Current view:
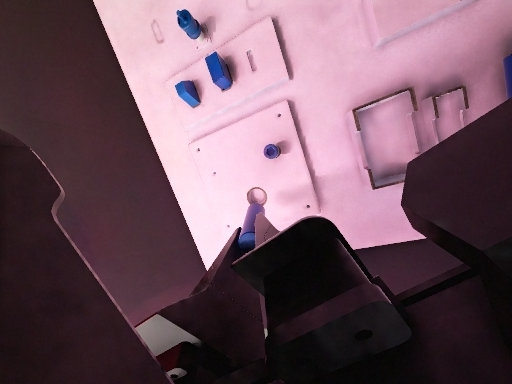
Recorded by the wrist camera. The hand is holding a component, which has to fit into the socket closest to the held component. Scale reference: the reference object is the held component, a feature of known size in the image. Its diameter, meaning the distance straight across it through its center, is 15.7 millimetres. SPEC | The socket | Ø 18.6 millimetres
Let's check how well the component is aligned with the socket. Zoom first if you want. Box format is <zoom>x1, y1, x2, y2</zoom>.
<zoom>210, 160, 310, 260</zoom>
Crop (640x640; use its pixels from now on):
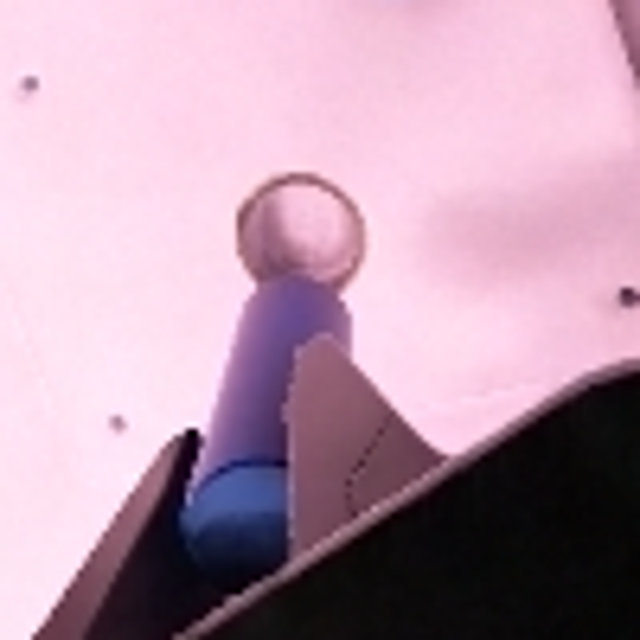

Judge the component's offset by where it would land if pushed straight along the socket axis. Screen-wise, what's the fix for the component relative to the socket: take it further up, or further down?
Take it further up on the screen.

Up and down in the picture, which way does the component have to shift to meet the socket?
Up

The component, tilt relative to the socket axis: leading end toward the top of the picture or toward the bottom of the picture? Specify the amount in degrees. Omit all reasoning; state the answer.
3° up

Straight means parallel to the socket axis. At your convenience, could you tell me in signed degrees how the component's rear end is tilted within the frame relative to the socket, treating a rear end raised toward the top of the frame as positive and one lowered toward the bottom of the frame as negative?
-3°

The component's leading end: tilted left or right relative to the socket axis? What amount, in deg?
12° left

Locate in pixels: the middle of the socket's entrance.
[300, 239]

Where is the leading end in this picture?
[295, 328]

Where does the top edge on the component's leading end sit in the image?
[295, 273]

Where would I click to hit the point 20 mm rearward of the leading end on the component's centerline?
[285, 395]

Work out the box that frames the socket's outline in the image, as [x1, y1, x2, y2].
[246, 183, 356, 293]

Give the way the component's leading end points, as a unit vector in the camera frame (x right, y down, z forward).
[0.06, -0.28, 0.96]

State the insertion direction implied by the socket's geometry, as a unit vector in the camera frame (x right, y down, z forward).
[0.26, -0.23, 0.94]

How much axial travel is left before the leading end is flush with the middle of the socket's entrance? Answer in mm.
Unclear from this far: probably 19 to 38 mm. A closer look would help.

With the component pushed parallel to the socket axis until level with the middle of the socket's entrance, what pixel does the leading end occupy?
[346, 263]
